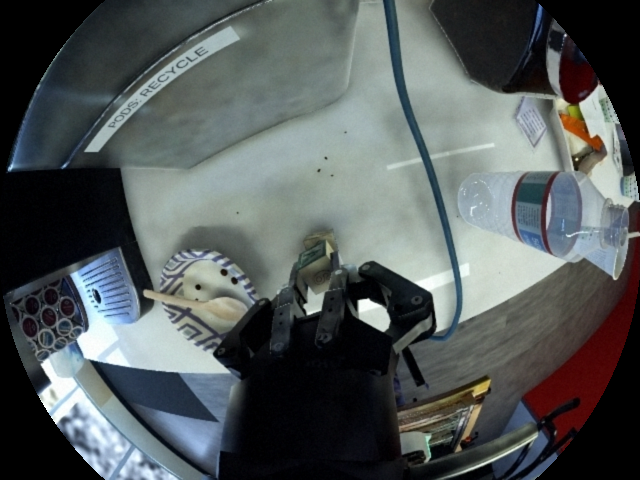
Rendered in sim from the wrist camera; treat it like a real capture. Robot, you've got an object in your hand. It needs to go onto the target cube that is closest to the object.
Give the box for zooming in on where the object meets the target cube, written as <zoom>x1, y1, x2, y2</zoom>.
<zoom>270, 220, 370, 320</zoom>
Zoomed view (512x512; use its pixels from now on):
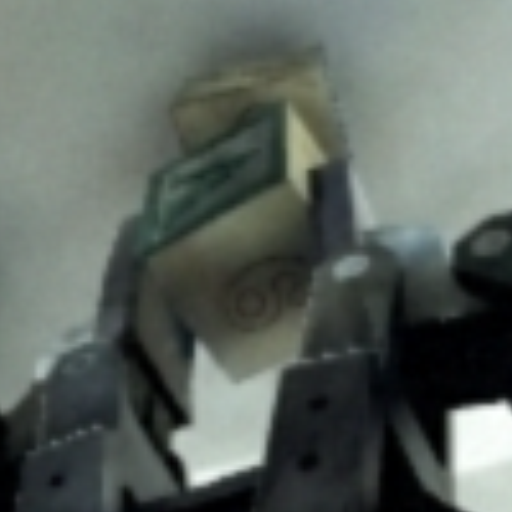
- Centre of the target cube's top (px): (267, 161)
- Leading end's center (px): (259, 198)
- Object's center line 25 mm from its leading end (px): (256, 271)
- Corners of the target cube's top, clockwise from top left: (167, 104), (324, 64), (364, 216), (212, 254)
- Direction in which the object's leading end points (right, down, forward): [0.02, -0.41, 0.91]
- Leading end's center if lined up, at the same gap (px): (265, 169)
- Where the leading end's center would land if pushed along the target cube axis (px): (261, 190)
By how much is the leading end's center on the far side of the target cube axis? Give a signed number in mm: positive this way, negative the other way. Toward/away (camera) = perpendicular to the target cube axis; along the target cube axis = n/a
5.8
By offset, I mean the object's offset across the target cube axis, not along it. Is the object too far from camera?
Yes
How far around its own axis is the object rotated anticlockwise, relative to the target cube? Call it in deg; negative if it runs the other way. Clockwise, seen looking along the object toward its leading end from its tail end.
16
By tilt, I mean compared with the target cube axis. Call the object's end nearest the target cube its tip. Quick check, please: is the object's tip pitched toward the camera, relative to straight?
Yes
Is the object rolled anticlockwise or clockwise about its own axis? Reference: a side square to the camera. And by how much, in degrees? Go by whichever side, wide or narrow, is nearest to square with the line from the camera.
Anticlockwise, 34°
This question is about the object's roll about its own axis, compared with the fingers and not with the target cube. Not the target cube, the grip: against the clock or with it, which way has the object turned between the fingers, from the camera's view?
against
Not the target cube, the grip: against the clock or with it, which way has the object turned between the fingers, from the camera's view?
against
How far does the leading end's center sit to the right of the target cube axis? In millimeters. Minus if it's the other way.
-0.2
